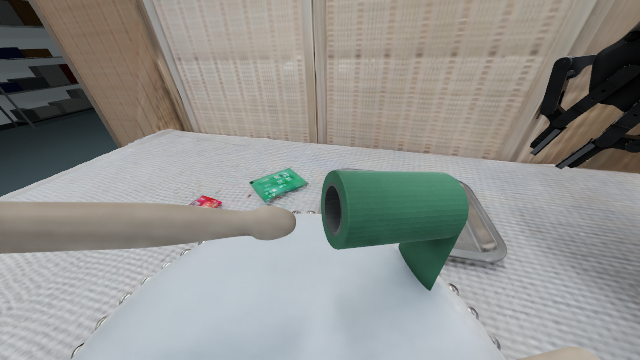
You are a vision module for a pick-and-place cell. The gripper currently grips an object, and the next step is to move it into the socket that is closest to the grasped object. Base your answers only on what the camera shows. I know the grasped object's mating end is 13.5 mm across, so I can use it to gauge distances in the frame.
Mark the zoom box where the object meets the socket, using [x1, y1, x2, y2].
[160, 110, 410, 360]
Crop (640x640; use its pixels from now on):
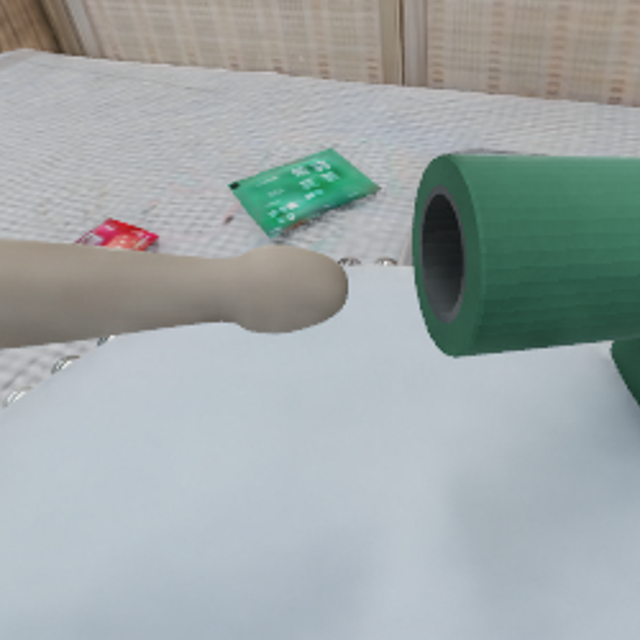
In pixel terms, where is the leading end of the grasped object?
[348, 287]
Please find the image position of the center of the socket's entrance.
[440, 253]
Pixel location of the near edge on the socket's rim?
[462, 250]
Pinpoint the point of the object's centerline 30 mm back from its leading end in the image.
[142, 291]
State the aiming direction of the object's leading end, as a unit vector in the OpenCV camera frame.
[0.97, 0.03, 0.24]
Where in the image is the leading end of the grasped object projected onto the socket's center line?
[356, 257]
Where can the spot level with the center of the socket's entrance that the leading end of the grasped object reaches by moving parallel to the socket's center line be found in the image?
[425, 282]
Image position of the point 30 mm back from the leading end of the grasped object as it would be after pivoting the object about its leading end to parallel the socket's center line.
[140, 300]
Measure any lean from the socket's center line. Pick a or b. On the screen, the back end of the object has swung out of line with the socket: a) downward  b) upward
b
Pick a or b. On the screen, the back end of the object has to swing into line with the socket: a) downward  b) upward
a
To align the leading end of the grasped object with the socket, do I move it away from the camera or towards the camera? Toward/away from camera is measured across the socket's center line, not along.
Towards
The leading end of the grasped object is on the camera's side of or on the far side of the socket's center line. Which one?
Far side
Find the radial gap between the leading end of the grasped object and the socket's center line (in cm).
0.92 cm
